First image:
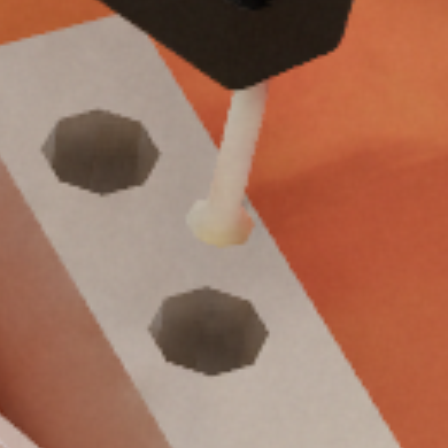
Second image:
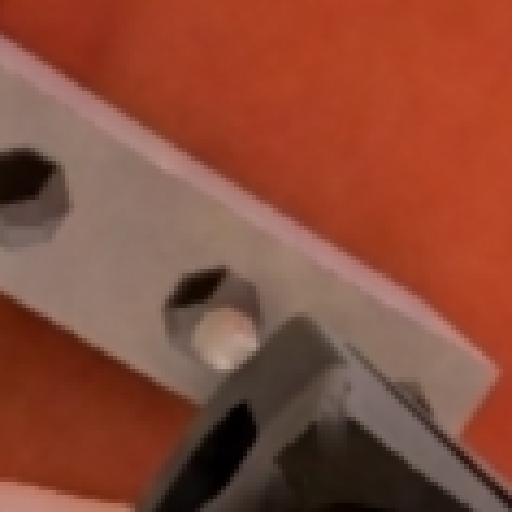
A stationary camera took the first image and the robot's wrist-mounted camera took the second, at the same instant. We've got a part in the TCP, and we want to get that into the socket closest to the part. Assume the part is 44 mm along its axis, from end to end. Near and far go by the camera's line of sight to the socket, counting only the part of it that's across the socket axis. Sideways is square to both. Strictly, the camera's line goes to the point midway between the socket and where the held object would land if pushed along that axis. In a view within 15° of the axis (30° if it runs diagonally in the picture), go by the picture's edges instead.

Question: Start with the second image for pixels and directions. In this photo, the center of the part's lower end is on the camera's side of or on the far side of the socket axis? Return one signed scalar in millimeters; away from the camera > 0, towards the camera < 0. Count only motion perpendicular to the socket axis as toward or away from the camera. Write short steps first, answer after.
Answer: The second image: leading end at (222, 336), socket at (212, 316)
The first image: leading end at (218, 230), socket at (208, 331)
Let g be the gap along the axis, d the offset away from the second image's camera, and s the offset to the right in the second image
s ≈ -0.3 mm
In the second image it looks 2.8 mm out along the axis: 0.36 g + 0.93 d = 2.8
In the first image it looks 11.8 mm out along the axis: 0.68 g - 0.73 d + 0.04 s = 11.8
Solving: g = 14.6 mm, d = -2.6 mm
So: -2.6
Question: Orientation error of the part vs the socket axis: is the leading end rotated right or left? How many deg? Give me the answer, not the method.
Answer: left, 5 degrees
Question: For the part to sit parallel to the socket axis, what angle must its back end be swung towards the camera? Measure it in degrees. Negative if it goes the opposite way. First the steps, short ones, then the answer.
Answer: If it were straight, the part would be seen about 22° from end-on
It's seen about 17° from end-on
Its back end leans 22 - 17 = 5° towards the camera, so its leading end points away from the camera
So: -5
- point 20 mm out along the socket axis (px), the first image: (223, 214)
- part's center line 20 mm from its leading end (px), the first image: (249, 101)
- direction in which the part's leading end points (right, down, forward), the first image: [-0.17, 0.73, 0.66]
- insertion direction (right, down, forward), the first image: [-0.08, 0.67, 0.74]
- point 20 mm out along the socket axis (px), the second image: (243, 365)
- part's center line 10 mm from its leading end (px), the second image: (241, 352)
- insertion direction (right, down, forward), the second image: [-0.20, -0.05, 0.98]
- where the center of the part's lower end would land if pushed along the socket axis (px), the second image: (201, 302)
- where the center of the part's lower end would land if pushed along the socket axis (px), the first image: (207, 315)
